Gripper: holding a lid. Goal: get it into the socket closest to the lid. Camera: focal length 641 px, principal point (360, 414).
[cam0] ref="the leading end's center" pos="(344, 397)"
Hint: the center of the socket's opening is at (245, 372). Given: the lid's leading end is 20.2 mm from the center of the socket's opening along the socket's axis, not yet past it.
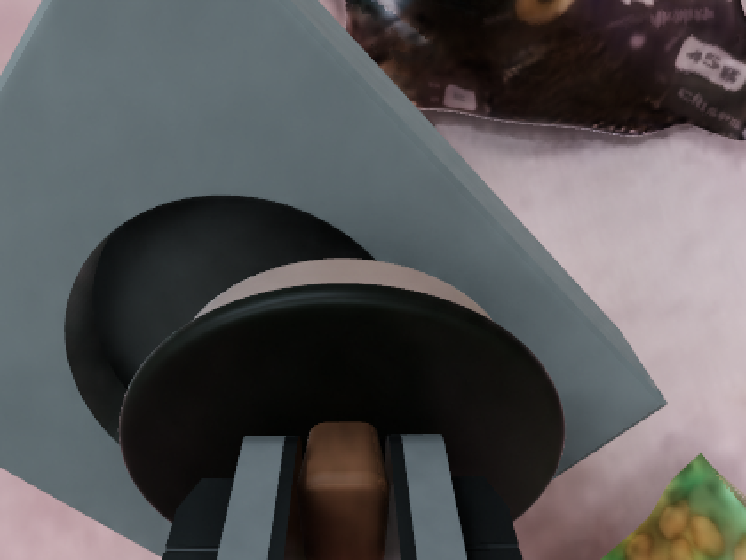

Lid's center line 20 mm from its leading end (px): (344, 508)
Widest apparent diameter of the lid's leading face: 341 px
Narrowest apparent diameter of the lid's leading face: 238 px
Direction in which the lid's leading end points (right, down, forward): [-0.02, -0.75, 0.67]
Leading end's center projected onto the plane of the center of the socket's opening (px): (347, 333)

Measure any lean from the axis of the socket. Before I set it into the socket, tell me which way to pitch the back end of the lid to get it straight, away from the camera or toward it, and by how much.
Toward the camera by 12°

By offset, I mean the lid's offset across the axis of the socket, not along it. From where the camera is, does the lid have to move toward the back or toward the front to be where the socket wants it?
back

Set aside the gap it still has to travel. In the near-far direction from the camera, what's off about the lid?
It's too near the camera.

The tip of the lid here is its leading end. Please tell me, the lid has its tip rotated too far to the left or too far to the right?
Too far to the left.
